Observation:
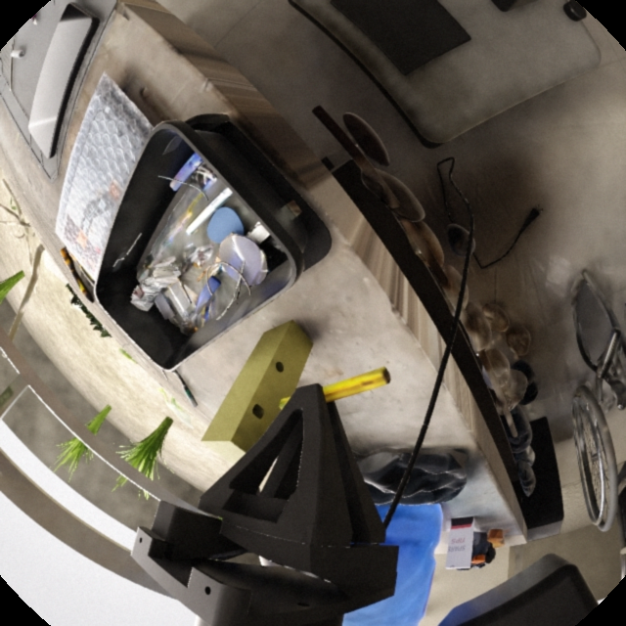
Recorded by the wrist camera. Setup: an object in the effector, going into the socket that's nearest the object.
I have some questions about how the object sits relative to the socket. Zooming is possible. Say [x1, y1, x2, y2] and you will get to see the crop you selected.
[230, 360, 330, 460]
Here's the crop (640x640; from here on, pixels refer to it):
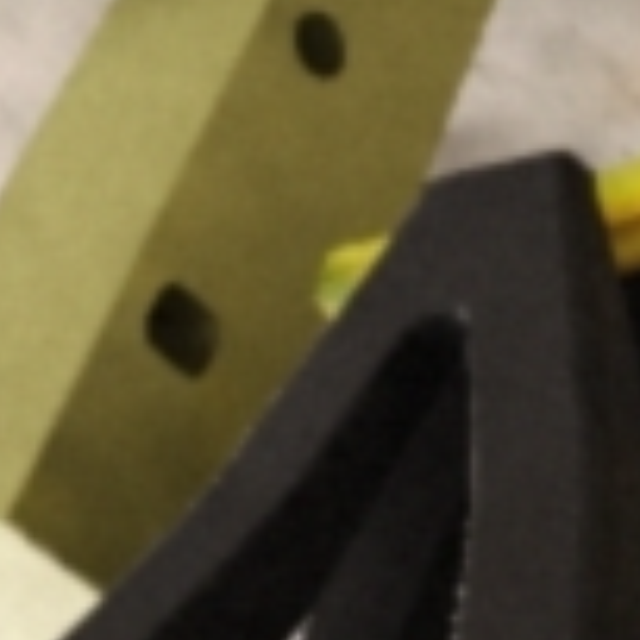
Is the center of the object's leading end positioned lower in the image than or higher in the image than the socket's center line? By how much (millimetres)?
0.5 mm higher
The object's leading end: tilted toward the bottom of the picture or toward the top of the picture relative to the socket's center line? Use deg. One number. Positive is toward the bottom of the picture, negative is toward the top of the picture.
4
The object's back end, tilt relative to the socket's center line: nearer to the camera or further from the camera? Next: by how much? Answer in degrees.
5° further
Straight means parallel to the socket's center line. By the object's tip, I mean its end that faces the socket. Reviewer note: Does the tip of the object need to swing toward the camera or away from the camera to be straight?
The tip needs to swing 5° away from the camera.
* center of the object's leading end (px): [340, 298]
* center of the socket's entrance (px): [183, 330]
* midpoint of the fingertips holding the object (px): [546, 193]
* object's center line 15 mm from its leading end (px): [480, 260]
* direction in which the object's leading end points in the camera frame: [-0.81, 0.39, 0.44]
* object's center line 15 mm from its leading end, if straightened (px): [472, 274]
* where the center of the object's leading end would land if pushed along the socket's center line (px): [184, 325]
